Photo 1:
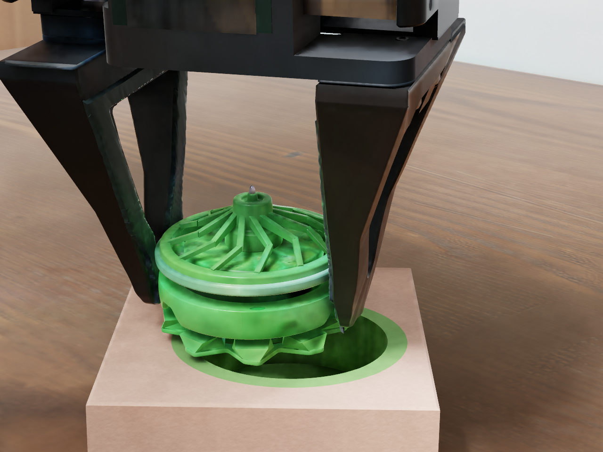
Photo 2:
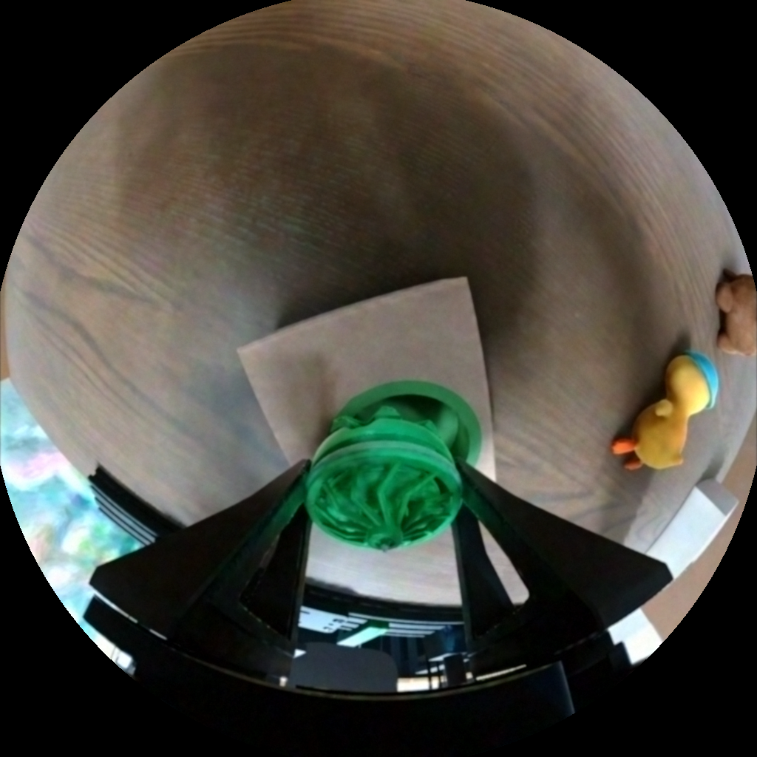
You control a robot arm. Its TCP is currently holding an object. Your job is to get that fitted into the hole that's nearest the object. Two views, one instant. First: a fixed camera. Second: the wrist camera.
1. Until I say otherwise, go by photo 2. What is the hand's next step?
Swing the object's rear end 5° toward the camera, pivoting on its leading end. Shift the object 9.1 mm right. Then guide it straight in.
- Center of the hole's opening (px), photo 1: [289, 338]
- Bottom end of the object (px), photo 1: [255, 321]
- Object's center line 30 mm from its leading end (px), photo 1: [252, 216]
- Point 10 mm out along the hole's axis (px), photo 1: [289, 302]
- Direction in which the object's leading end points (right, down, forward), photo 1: [0.01, 0.92, 0.38]
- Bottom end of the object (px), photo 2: [382, 462]
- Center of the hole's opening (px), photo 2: [405, 455]
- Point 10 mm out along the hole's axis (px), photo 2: [408, 471]
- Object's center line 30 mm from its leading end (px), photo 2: [383, 527]
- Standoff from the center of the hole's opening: 3.7 mm
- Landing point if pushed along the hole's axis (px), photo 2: [381, 456]
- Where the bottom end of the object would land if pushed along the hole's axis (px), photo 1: [255, 334]
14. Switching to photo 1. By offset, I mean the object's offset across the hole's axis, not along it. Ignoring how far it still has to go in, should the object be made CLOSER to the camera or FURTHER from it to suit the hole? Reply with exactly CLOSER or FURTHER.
CLOSER
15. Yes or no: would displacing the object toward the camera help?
Yes
